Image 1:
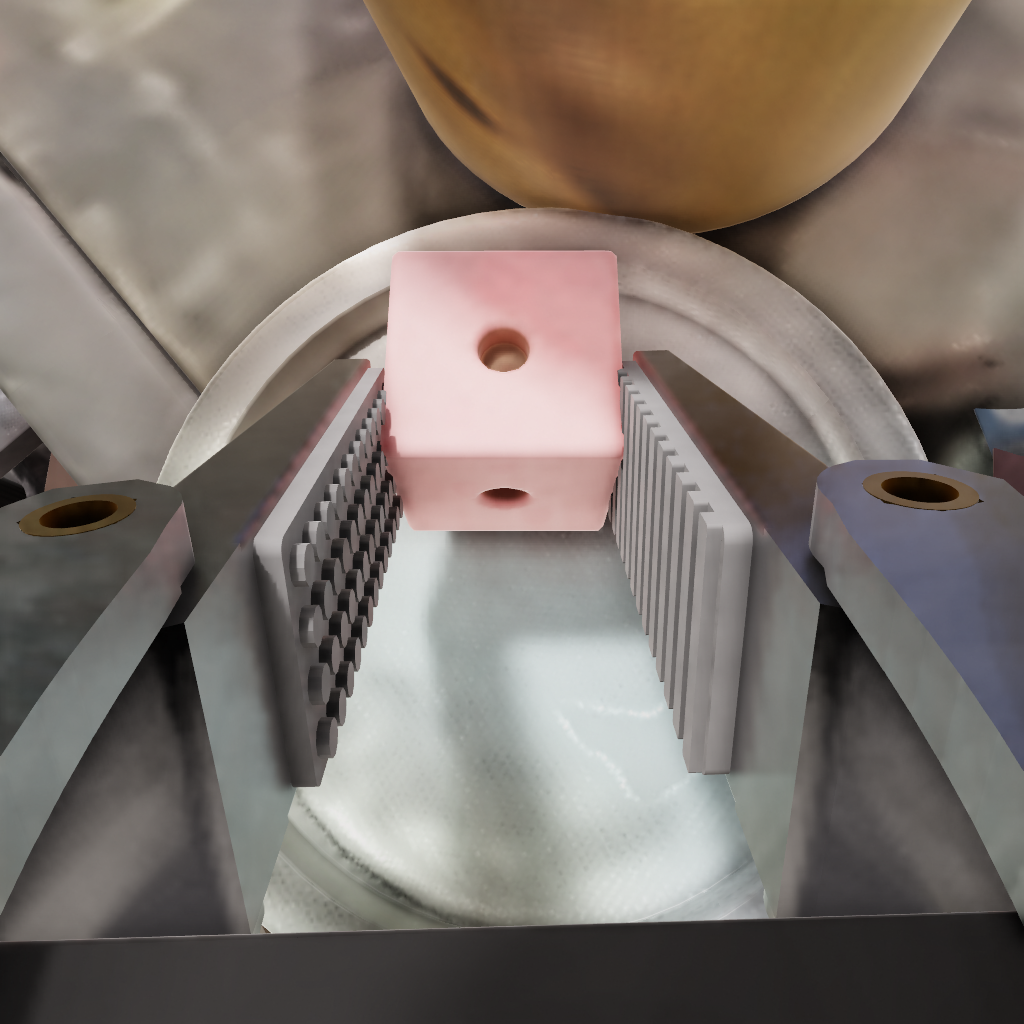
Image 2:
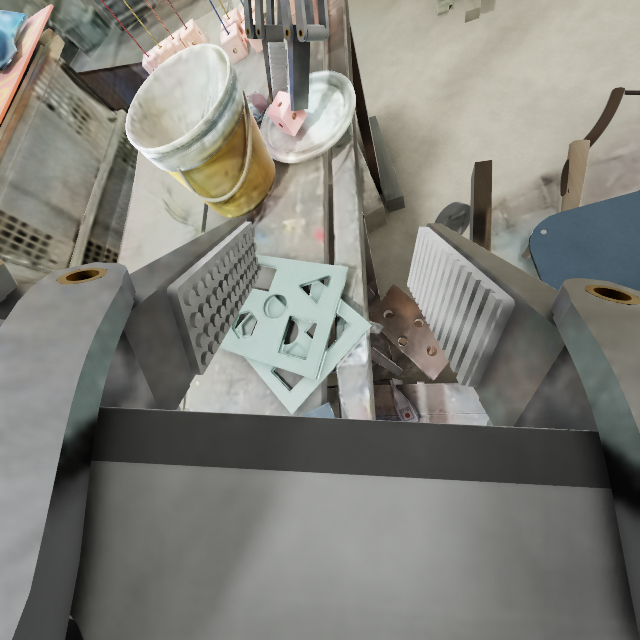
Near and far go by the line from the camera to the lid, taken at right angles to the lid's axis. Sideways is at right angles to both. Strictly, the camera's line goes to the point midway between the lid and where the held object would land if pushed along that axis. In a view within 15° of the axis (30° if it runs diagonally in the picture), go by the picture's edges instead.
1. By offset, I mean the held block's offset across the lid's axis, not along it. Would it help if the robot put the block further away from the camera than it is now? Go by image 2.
Yes

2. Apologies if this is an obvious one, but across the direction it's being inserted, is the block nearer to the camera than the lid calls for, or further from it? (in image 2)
nearer

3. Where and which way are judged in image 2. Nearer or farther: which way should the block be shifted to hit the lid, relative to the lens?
Farther

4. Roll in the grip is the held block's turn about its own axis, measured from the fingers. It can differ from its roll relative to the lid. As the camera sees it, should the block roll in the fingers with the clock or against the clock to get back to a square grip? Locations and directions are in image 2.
against the clock

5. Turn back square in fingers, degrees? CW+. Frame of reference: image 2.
-1.7°

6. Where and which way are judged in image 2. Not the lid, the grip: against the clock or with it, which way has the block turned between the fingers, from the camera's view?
with

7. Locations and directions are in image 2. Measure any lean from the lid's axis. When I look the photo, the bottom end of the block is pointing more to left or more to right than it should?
right

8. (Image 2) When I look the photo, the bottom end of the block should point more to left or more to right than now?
left

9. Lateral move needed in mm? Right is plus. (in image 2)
17 mm

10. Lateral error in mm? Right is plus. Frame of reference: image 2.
-17 mm

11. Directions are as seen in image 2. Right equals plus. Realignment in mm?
17 mm
